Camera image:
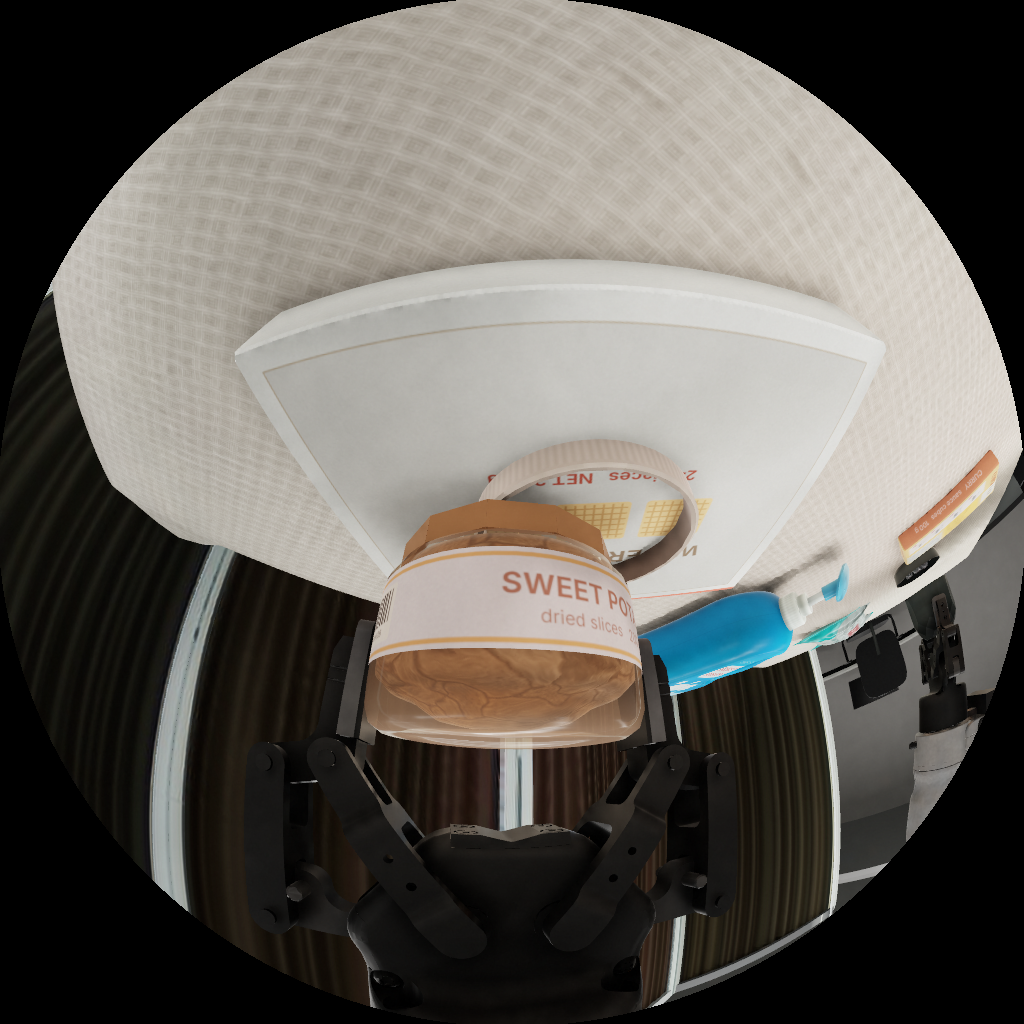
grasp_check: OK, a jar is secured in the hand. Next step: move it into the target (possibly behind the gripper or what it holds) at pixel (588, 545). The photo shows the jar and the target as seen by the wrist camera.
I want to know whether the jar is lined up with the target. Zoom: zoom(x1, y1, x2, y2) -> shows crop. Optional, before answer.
zoom(220, 414, 830, 1024)
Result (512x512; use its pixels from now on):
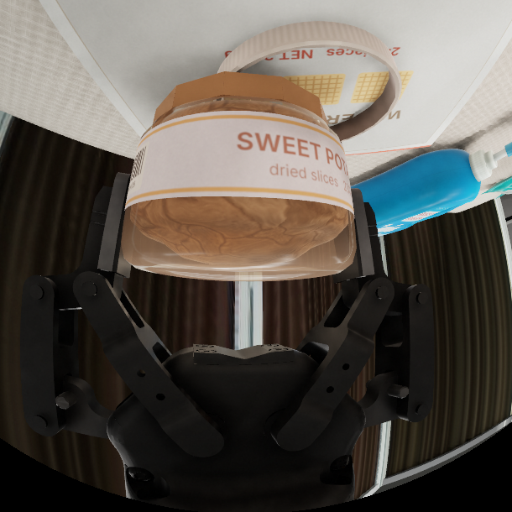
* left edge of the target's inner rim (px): (220, 114)
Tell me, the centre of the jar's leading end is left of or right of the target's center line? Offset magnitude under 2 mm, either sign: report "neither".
left
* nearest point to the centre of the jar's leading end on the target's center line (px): (310, 119)
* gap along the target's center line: 4.9 mm
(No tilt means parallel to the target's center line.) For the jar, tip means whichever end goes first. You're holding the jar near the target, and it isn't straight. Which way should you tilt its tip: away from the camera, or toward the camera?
toward
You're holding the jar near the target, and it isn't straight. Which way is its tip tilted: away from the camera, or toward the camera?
away
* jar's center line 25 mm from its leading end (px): (240, 182)
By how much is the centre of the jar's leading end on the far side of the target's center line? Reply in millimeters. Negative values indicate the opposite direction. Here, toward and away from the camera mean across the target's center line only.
4.9
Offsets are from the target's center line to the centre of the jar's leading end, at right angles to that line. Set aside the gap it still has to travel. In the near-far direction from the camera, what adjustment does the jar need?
Move it nearer the camera.
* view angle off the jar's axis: 59°
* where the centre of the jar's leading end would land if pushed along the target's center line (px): (241, 119)
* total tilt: 2°
